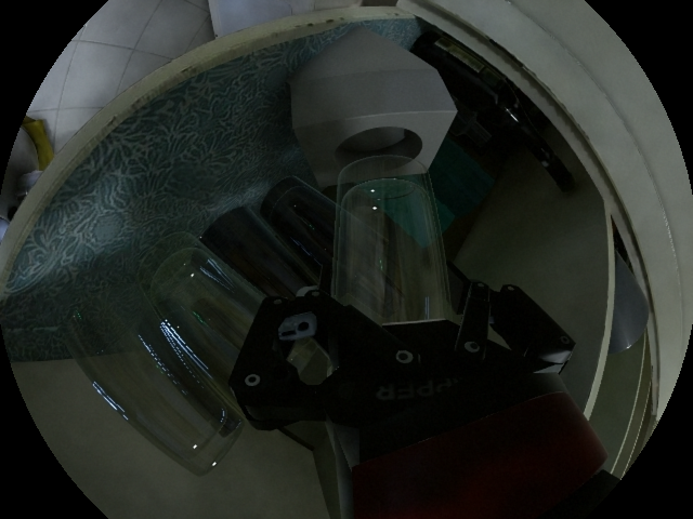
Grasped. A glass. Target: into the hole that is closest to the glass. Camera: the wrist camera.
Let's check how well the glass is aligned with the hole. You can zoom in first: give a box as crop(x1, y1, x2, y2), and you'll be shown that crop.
crop(250, 40, 550, 340)
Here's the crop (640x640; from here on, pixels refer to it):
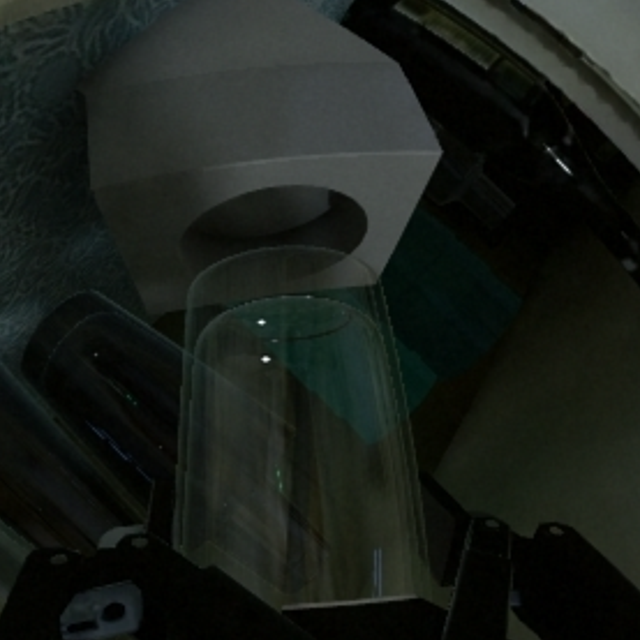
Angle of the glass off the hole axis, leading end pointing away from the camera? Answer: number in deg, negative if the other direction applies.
-1
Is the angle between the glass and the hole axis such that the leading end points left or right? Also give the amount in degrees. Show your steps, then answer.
Leading end at (283,285)
50 mm back along its center line: (294,435)
If it were straight, that would be at (312,432)
The difference has a component of 18.6 px left
At about 3.23 px/mm, that's 18.6 / 3.23 = 5.8 mm
Its back end leans asin(5.8 / 50) = 7° that way, so its leading end points right
Final answer: Right, 7°
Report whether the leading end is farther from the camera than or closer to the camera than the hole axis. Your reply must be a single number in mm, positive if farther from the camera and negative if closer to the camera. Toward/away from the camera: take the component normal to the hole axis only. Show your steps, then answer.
Leading end at (283,285), hole at (274,242)
Gap along the axis ≈ 20.1 mm
Pushed straight in, it lands at (272,234)
Its miss has a component of 8.1 px closer to the camera
Scale that way ≈ 1.42 px/mm
Offset = 8.1 / 1.42 = 5.7 mm
Final answer: -5.7
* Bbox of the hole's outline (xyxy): [178, 185, 368, 286]
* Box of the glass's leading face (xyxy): [192, 242, 375, 316]
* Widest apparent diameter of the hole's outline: 192 px
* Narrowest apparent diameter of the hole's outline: 96 px
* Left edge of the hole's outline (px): (181,263)
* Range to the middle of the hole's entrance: 18.9 cm
